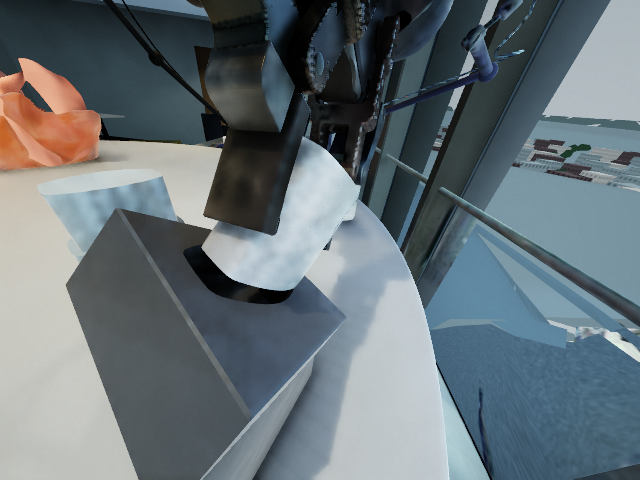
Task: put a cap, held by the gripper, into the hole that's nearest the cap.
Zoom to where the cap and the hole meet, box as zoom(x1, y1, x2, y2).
zoom(100, 90, 380, 370)
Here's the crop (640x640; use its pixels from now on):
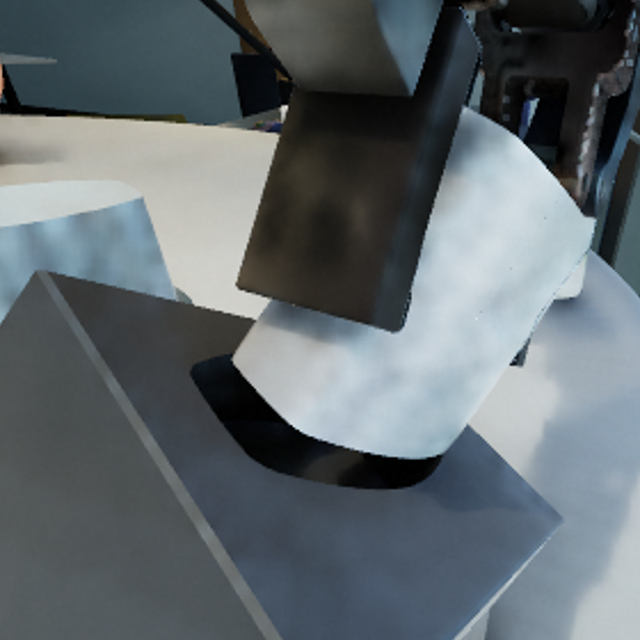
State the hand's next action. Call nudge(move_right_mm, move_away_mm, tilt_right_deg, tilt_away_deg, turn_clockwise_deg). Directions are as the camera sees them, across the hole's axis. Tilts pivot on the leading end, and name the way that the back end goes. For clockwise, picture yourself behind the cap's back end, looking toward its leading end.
nudge(-1.2, -1.7, 3, -2, 0)
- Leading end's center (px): x=365, y=402
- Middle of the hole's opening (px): x=346, y=414
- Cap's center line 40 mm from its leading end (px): x=498, y=208
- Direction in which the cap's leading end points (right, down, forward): [-0.58, 0.81, 0.07]
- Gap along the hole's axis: 3.0 mm
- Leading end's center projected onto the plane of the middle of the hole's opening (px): x=354, y=415
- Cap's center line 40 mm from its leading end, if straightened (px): x=510, y=215
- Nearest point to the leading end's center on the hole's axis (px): x=356, y=401
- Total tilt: 4°
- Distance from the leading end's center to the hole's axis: 2.1 mm
